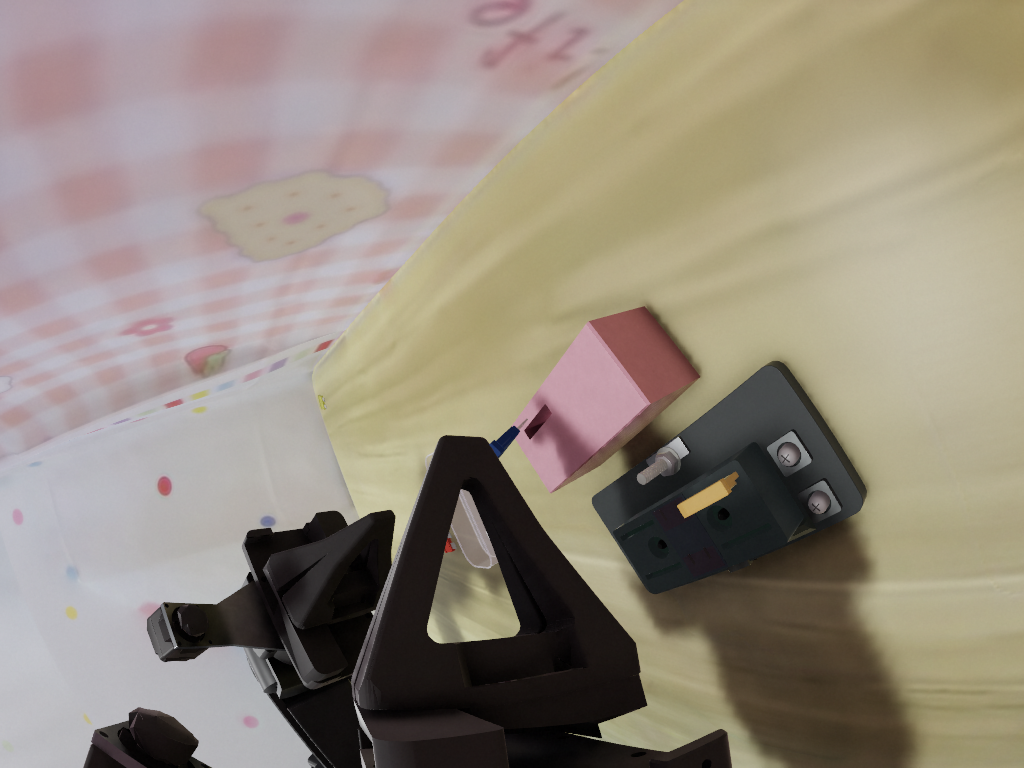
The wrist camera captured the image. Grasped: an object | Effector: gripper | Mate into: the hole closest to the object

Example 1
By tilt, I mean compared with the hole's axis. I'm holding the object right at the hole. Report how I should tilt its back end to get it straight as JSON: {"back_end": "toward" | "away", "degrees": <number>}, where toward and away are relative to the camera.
{"back_end": "away", "degrees": 5}
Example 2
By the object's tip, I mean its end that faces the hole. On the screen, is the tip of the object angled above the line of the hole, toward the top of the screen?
Yes
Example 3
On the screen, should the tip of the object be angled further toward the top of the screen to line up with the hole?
No
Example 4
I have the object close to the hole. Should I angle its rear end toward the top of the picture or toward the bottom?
Top
